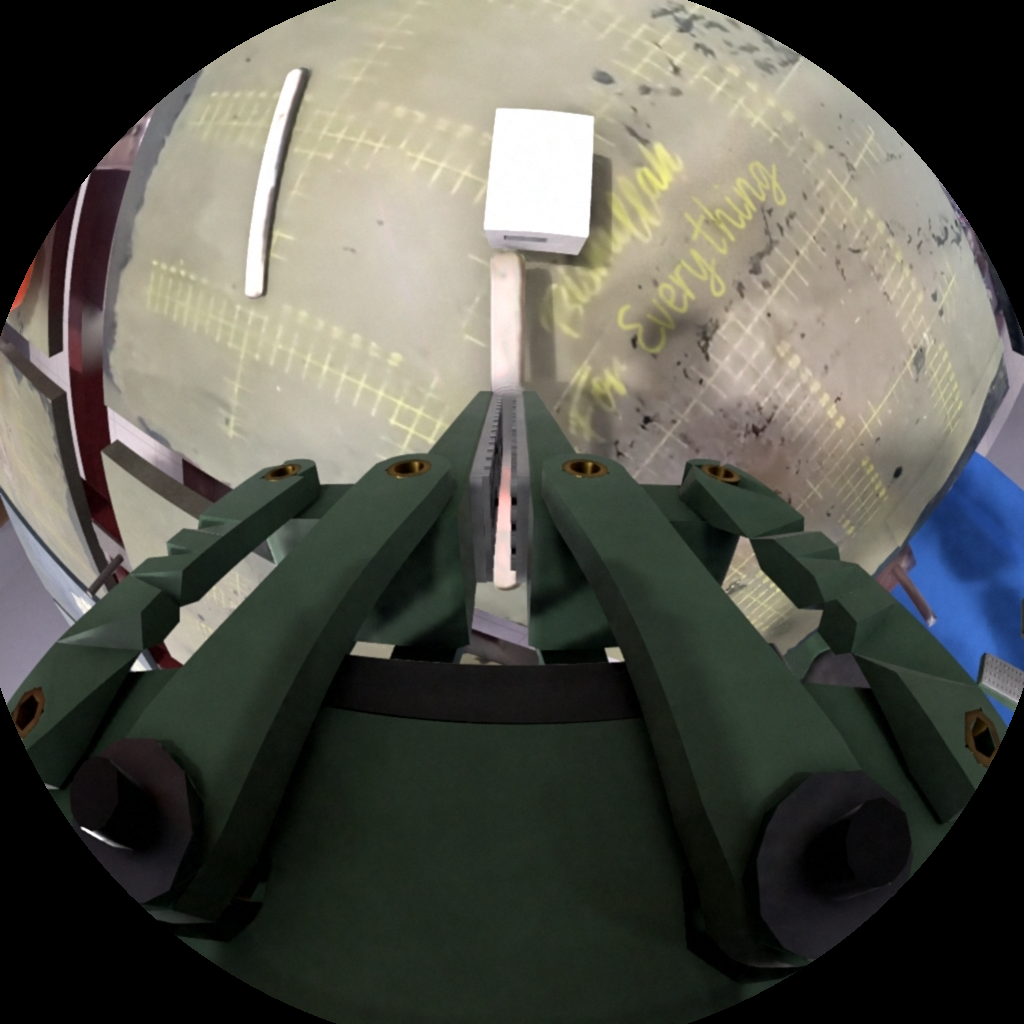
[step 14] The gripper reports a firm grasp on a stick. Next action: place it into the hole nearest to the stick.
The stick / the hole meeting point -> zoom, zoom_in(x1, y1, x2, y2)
zoom_in(430, 190, 610, 370)
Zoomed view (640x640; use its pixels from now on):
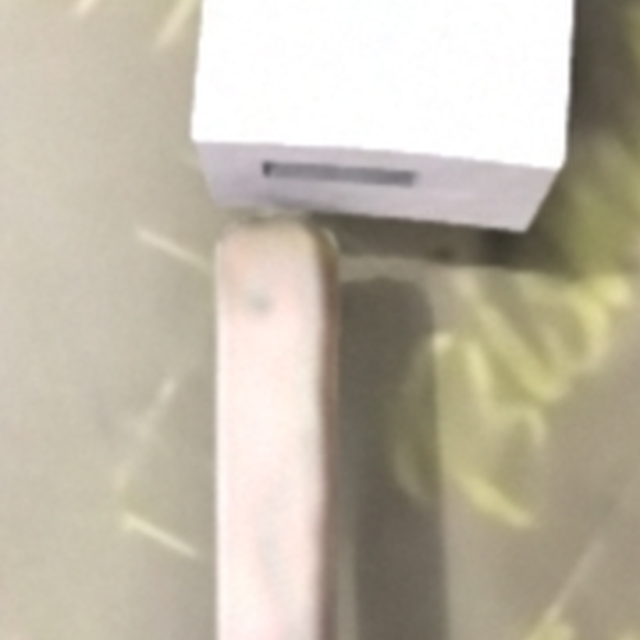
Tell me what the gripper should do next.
Tilt the stick's back end 3.8° left, pivoting on its leading end. Twist it 9.8° counterclockwise, as seen from its back end. Move the stick 5 mm right and 8 mm towards the camera. Then slide it straight in.
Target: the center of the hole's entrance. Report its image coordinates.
(341, 173)
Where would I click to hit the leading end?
(277, 216)
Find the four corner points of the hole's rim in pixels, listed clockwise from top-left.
(260, 161), (422, 172), (419, 188), (262, 177)
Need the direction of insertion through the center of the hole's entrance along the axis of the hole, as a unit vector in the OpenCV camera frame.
[0.07, -0.92, -0.40]
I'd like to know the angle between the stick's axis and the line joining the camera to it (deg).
73.3°
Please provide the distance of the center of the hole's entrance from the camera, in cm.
12.3 cm
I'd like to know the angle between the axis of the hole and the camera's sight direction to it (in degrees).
71.4°
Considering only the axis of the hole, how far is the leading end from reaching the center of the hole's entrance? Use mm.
2 mm
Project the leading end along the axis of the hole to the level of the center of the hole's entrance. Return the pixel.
(279, 195)
